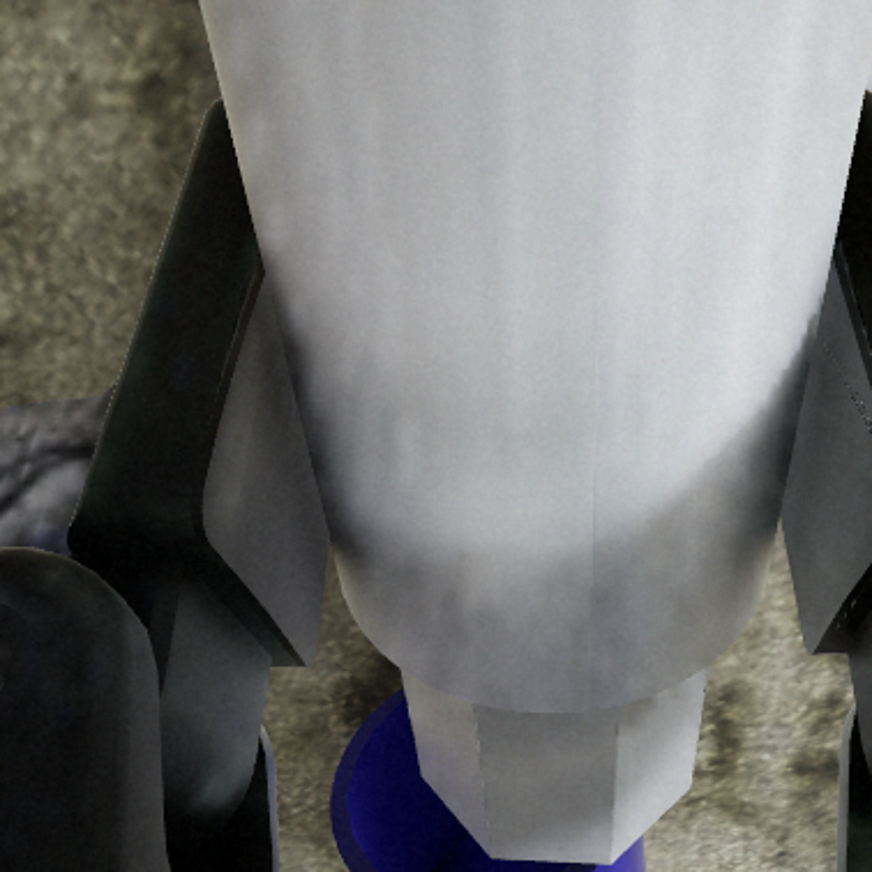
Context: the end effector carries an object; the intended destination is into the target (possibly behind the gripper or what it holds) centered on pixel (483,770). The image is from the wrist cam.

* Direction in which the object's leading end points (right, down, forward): [0.03, 0.79, 0.62]

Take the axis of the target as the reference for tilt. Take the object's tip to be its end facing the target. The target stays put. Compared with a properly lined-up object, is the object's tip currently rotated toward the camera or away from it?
The tip is rotated 8° away from the camera.

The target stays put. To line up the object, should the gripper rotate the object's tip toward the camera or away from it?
Rotate the tip 8° toward the camera.

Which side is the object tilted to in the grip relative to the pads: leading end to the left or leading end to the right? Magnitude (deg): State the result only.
0°
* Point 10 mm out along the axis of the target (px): [470, 712]
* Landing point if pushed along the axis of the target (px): [563, 776]

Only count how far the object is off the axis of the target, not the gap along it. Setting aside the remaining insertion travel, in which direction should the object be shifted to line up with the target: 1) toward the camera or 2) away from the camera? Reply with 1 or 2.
2

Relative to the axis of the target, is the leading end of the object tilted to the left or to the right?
Left

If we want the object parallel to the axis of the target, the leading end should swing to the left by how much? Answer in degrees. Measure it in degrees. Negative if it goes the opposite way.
-4
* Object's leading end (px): [557, 733]
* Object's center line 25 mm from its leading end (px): [553, 579]
